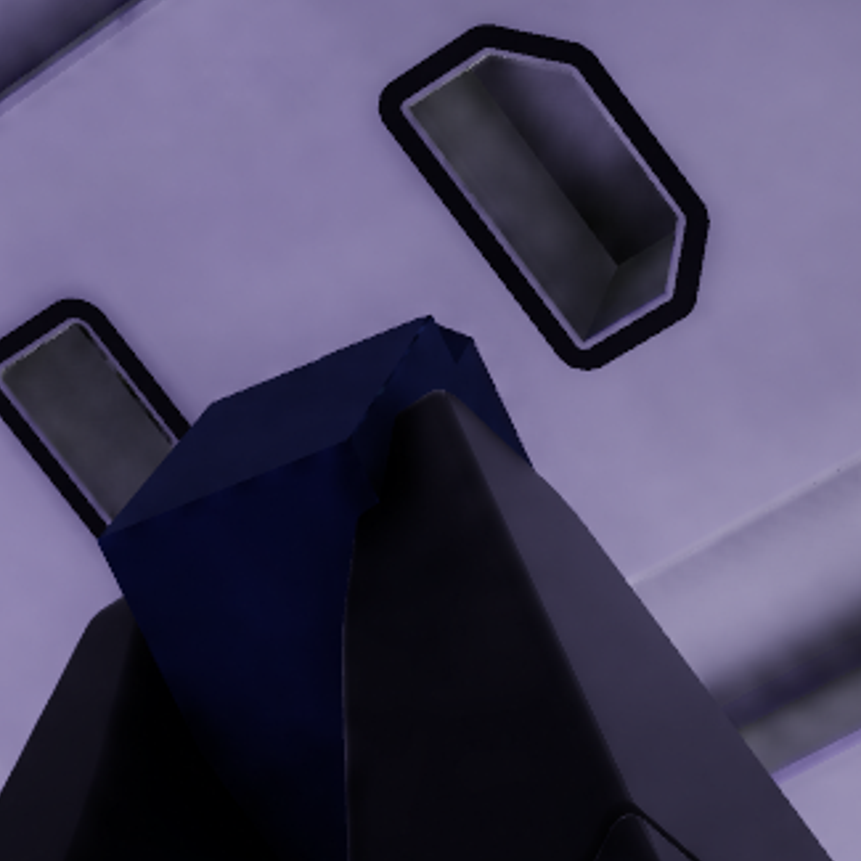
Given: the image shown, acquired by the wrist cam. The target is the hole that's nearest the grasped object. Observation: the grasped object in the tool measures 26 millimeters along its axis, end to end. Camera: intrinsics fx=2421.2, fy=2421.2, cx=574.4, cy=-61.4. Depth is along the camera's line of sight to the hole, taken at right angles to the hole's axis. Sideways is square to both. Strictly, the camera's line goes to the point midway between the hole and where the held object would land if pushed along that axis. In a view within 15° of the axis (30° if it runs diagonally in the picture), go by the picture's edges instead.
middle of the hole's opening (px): (559, 186)
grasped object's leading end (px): (454, 471)
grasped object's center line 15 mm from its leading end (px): (389, 596)
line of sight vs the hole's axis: 25°
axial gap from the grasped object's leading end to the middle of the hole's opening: 27.0 mm
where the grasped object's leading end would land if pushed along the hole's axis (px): (561, 261)
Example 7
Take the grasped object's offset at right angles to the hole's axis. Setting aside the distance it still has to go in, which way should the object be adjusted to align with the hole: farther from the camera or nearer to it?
Nearer
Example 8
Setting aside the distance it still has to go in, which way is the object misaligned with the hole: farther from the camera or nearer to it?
Farther
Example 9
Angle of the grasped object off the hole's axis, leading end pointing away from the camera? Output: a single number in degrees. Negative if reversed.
7
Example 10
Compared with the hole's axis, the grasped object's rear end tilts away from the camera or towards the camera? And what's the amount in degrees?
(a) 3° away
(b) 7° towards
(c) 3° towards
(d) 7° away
b
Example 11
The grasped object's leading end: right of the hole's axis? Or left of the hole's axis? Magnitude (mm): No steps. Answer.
2.3 mm right
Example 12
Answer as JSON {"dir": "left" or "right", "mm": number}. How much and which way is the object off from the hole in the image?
{"dir": "right", "mm": 2.3}
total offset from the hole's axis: 5.1 mm
